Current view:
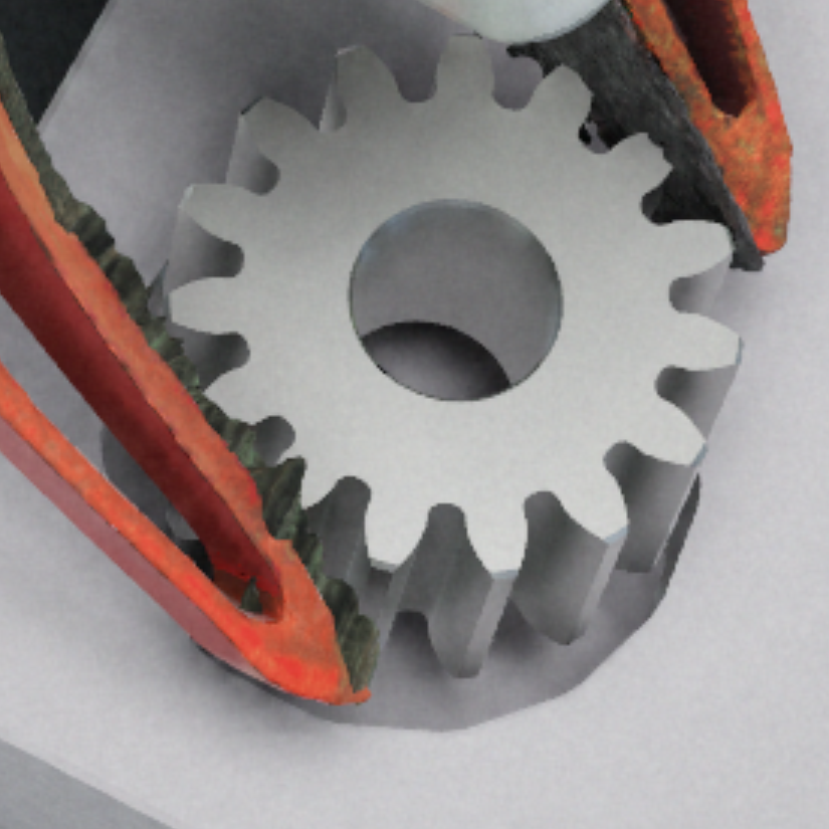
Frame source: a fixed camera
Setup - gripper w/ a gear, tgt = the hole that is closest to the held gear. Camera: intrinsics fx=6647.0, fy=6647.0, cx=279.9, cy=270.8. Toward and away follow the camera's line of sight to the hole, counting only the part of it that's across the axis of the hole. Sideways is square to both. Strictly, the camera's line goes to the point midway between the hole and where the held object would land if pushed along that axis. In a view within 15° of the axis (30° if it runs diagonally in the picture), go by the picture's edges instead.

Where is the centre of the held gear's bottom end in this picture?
(418, 415)
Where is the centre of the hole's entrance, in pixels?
(402, 441)
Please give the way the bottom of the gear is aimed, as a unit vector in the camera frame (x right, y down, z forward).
[-0.09, 0.35, 0.93]
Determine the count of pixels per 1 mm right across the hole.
13.1
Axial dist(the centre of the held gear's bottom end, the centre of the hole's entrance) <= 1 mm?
yes
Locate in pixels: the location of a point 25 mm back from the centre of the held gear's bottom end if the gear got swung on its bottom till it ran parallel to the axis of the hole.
(465, 302)
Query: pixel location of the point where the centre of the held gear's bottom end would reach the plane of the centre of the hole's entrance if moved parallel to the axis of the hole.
(417, 419)
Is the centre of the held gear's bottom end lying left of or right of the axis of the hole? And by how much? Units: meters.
0.000 m
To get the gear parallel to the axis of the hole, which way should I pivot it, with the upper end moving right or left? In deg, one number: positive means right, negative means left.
2
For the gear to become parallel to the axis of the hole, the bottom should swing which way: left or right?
left
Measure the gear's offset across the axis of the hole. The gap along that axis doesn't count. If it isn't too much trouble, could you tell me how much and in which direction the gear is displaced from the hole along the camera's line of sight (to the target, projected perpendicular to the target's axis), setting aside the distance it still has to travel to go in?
2 mm away from the camera
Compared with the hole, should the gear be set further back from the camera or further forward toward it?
Further forward
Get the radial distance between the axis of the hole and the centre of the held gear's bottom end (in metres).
0.002 m
